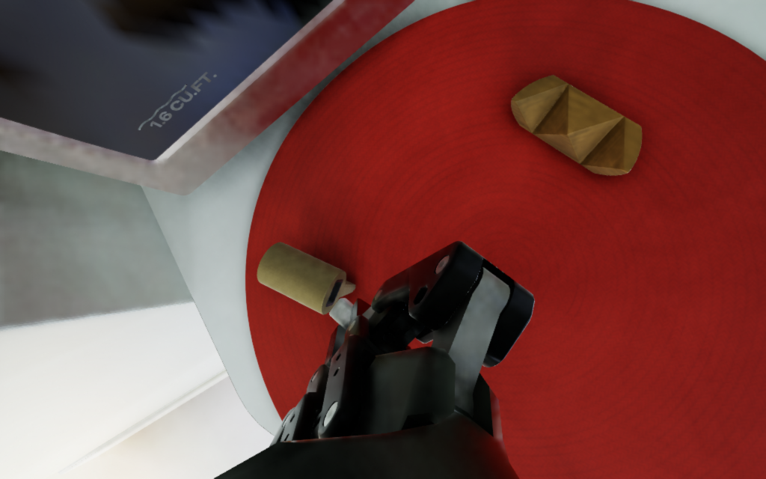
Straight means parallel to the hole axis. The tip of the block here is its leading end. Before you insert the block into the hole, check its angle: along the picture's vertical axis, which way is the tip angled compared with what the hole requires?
Up
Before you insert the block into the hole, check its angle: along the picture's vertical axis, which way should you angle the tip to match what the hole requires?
Down
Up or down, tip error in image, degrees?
Up 14.3°
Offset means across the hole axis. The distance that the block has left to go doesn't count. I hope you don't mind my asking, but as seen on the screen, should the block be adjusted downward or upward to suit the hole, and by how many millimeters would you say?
Upward, 6 mm
